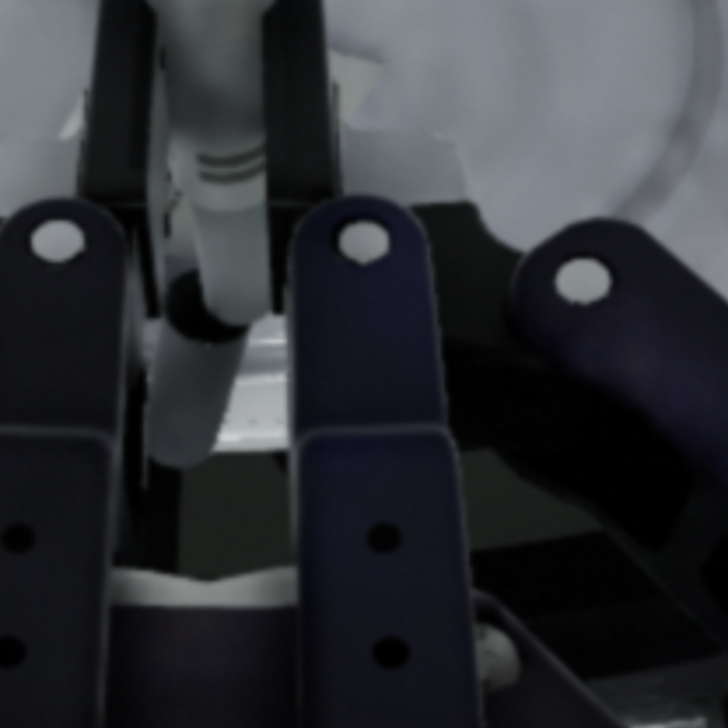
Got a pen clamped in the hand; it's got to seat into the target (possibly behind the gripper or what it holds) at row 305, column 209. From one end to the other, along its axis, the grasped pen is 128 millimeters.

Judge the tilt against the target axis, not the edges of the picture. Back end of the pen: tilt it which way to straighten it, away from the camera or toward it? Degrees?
Away from the camera, 8°
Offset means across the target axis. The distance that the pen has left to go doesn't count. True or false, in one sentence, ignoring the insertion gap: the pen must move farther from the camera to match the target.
True, it must move farther from the camera.
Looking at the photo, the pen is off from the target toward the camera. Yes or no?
Yes
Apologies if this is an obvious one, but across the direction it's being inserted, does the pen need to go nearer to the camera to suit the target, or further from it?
further
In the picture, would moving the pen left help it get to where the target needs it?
Yes
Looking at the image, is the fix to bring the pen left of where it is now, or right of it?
The fix is to bring it left.
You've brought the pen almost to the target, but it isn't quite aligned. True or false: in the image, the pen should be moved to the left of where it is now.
True
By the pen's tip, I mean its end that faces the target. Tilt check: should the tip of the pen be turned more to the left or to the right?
left
